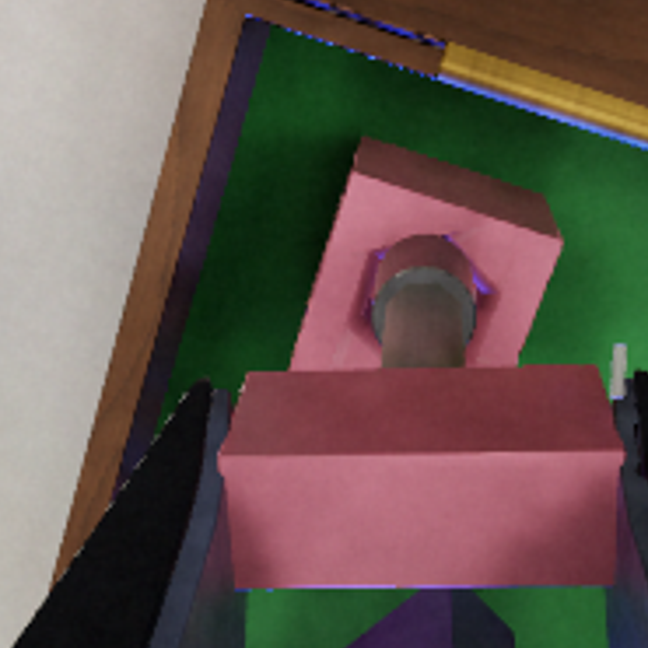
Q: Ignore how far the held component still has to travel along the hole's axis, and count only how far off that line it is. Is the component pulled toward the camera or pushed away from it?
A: pulled
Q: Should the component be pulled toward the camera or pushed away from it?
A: pushed
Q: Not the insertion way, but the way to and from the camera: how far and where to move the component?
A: 4 mm farther from the camera
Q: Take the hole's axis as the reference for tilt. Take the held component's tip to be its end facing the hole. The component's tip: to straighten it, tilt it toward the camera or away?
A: Away, by 1.5°.
